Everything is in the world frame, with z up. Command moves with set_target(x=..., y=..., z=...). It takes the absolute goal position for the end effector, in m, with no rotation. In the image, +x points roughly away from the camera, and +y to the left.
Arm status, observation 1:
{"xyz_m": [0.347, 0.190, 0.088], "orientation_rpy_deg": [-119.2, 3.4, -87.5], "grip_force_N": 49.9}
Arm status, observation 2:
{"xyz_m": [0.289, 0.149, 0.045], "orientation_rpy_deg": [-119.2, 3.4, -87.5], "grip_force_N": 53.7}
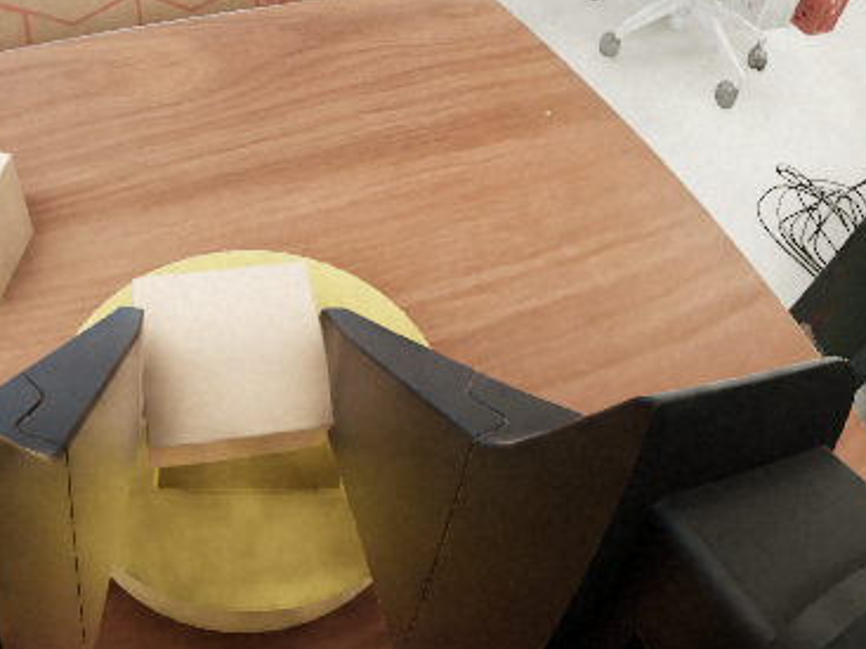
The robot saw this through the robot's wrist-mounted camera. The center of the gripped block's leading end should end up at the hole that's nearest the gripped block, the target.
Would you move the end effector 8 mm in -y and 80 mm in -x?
set_target(x=0.209, y=0.141, z=0.045)
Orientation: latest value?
[-119.2, 3.4, -87.5]
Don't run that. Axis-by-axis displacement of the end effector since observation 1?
[-0.058, -0.041, -0.043]
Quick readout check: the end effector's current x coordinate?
0.289 m
